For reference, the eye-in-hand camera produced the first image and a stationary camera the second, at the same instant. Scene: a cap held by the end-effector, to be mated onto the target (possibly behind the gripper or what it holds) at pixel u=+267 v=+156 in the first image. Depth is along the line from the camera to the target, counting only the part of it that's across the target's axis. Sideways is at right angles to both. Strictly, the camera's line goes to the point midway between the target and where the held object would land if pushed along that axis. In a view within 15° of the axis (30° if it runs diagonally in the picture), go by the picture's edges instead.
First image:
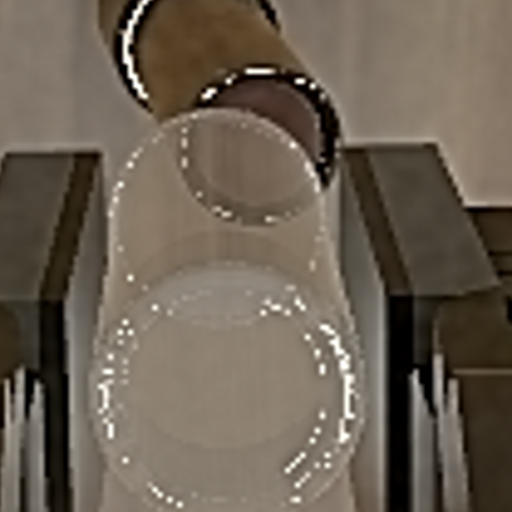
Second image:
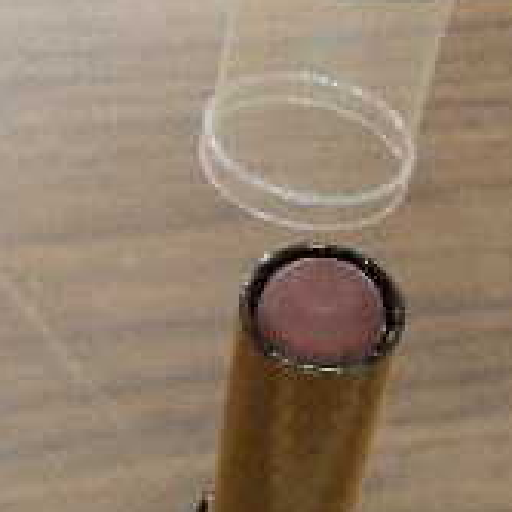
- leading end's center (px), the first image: (217, 213)
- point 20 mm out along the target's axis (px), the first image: (310, 225)
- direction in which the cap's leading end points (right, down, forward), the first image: [0.00, -0.16, 0.99]
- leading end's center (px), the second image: (304, 163)
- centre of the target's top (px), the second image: (327, 283)
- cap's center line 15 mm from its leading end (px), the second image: (337, 18)
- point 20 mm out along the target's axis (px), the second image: (360, 125)
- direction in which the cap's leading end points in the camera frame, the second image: [-0.25, 0.77, 0.59]
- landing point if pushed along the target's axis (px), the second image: (292, 234)
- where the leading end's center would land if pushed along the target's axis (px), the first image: (201, 181)

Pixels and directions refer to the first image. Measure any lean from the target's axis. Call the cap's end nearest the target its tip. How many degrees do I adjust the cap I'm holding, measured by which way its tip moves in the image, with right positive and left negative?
-4.6°

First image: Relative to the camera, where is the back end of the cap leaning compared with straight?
Toward the camera

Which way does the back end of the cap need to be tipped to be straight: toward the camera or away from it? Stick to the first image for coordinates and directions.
The back end needs to be tipped away from the camera.

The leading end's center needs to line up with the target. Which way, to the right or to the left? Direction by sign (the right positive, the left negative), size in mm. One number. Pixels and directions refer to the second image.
+3.9

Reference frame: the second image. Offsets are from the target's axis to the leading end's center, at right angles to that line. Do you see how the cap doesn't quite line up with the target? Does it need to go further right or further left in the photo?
It needs to go further right.

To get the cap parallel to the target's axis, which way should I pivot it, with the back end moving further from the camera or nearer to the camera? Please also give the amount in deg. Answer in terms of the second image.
nearer, 9.2°

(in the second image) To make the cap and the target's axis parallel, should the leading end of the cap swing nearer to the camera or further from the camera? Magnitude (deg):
further, 9.2°
